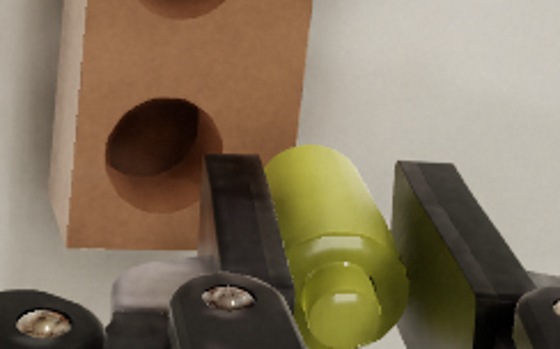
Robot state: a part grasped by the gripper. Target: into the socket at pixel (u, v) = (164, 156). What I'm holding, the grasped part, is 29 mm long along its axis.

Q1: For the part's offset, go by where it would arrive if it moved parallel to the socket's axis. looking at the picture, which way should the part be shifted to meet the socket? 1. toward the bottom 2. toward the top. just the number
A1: 1
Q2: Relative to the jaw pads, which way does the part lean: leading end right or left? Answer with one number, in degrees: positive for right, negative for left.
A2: 0
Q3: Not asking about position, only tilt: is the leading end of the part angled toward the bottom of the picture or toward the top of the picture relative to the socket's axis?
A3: Up
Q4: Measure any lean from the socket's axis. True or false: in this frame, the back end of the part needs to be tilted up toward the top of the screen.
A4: True
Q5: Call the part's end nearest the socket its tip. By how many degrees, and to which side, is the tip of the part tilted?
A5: 10° to the right
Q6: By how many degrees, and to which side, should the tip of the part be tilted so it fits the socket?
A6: 10° to the left
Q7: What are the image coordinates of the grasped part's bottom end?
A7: [308, 190]
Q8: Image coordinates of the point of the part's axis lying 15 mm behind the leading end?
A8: [325, 252]
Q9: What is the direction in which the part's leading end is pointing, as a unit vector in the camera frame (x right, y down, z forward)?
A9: [0.03, -0.35, 0.94]
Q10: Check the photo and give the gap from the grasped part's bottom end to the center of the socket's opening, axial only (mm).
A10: 27.9 mm
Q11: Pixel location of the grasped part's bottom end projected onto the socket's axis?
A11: [206, 224]
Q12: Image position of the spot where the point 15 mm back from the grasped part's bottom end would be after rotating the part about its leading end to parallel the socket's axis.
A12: [345, 233]
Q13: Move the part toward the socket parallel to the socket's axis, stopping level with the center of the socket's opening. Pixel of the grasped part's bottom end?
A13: [253, 127]
